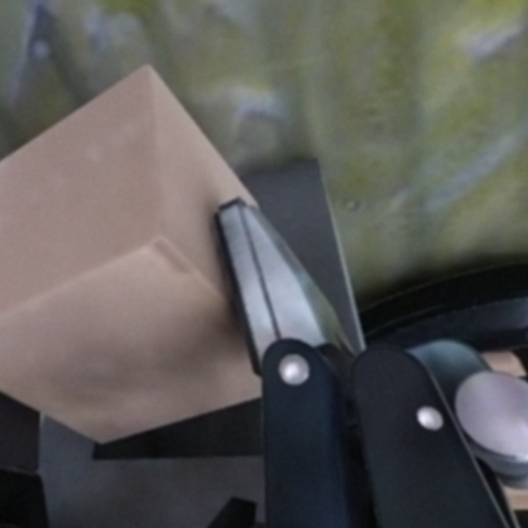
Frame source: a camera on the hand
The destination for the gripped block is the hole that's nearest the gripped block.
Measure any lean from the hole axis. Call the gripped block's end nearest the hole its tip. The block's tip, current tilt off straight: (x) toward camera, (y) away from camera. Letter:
y
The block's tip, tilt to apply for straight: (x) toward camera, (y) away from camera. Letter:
x
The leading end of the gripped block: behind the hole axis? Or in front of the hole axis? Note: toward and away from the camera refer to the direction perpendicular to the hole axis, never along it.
behind
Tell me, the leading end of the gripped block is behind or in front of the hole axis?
behind
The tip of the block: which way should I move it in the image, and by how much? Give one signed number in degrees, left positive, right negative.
14°
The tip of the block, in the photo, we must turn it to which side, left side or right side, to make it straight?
left
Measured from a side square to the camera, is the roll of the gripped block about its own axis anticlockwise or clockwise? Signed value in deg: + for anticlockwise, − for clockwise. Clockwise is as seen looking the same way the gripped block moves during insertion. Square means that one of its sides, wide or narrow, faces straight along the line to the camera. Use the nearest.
-36
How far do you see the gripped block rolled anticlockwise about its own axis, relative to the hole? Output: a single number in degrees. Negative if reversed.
6
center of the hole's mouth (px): (202, 356)
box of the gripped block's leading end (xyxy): [100, 203, 310, 445]
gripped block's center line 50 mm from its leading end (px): (75, 221)
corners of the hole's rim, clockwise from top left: (127, 296), (298, 267), (323, 454), (90, 460)
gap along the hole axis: 14.9 mm
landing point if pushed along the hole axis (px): (200, 347)
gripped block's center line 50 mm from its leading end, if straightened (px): (113, 186)
